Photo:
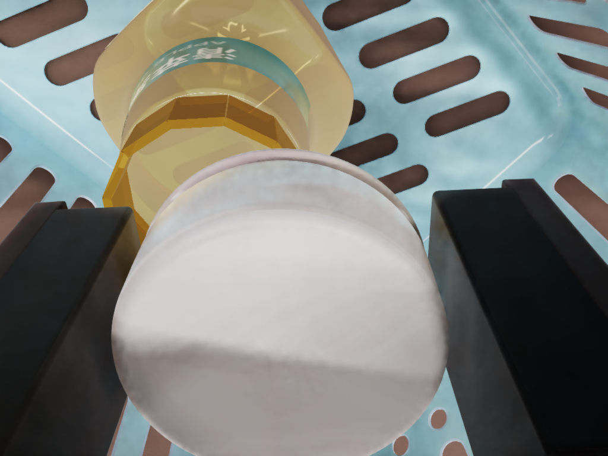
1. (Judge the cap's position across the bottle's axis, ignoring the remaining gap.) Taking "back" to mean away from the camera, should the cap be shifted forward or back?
forward

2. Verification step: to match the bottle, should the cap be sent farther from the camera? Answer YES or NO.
NO

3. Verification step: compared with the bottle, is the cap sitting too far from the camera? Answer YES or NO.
YES

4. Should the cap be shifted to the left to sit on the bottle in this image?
Yes

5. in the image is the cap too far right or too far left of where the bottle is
too far right

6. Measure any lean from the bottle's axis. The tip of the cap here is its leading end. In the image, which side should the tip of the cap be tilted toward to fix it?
Left

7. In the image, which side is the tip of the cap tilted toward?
Right
